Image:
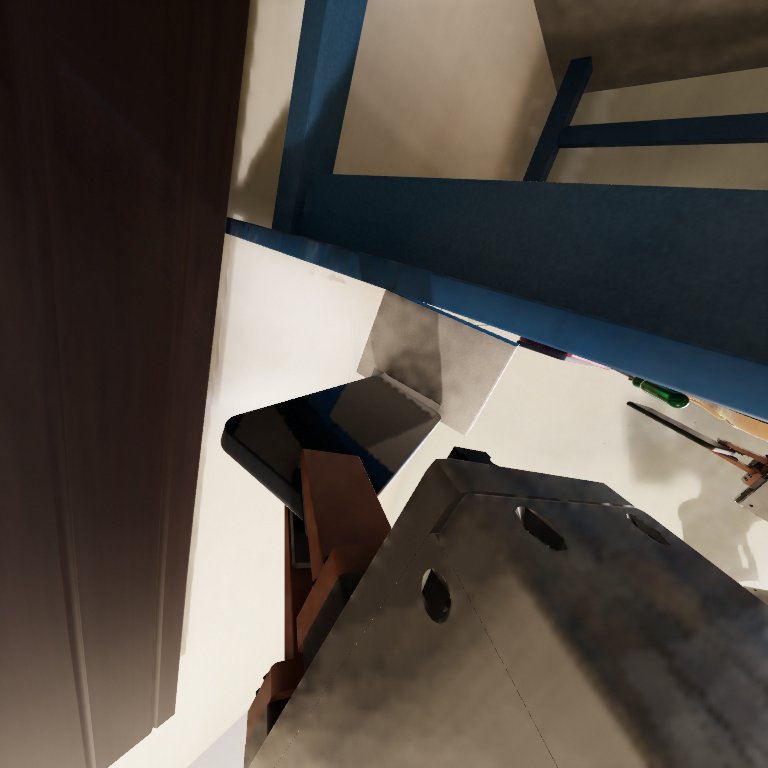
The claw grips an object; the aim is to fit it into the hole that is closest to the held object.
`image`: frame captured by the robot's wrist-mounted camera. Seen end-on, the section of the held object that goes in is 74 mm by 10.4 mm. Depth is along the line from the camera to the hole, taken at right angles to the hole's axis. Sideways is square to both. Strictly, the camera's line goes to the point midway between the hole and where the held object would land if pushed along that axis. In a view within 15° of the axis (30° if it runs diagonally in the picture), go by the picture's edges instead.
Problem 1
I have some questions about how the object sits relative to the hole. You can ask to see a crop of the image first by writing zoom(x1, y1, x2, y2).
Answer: zoom(200, 250, 520, 570)
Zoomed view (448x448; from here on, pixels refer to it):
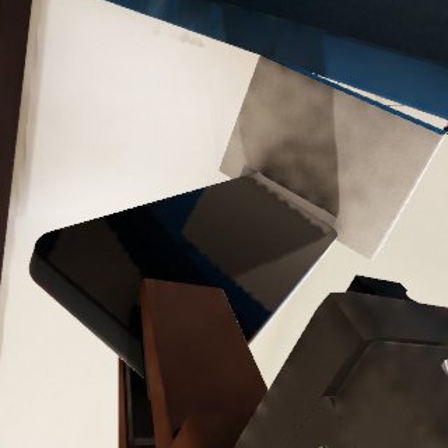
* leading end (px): (290, 207)
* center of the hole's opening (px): (285, 195)
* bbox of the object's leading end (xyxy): [249, 177, 334, 239]
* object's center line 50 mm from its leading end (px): (261, 225)
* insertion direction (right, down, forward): [0.47, -0.17, 0.87]
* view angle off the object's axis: 22.3°
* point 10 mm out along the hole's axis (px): (279, 198)
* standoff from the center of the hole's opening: 2.5 mm
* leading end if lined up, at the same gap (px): (284, 196)
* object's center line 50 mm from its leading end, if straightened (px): (255, 226)
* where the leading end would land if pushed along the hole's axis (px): (291, 207)
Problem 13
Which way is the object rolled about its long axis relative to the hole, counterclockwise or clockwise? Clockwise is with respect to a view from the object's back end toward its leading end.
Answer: clockwise
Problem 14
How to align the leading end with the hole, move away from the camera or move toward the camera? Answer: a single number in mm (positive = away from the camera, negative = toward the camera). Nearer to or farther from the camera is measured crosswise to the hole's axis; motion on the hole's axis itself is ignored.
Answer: 0.3
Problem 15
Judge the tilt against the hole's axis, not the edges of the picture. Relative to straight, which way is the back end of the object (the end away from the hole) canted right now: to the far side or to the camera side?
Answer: Camera side
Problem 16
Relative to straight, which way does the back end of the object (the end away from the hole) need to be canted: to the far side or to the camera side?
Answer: Far side
